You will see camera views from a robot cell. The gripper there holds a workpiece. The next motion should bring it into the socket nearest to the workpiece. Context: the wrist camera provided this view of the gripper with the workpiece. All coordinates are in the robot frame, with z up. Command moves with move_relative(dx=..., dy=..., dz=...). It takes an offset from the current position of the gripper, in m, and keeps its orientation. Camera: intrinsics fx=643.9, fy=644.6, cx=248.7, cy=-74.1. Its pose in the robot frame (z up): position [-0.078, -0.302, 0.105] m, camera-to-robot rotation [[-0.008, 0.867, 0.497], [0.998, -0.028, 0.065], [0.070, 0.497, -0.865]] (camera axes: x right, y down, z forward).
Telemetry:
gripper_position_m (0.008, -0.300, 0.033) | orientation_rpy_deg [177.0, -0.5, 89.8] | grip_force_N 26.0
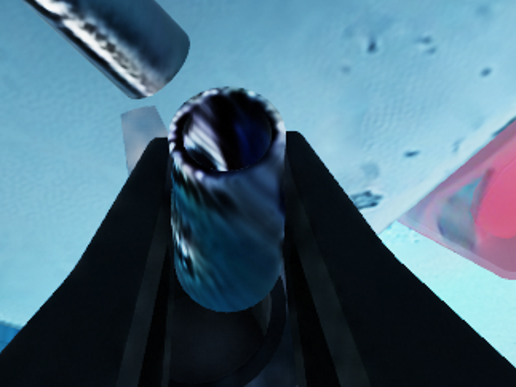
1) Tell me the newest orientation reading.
[177.0, -0.5, 89.8]
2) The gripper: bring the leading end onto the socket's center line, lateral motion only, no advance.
move_relative(dx=0.000, dy=-0.005, dz=0.006)
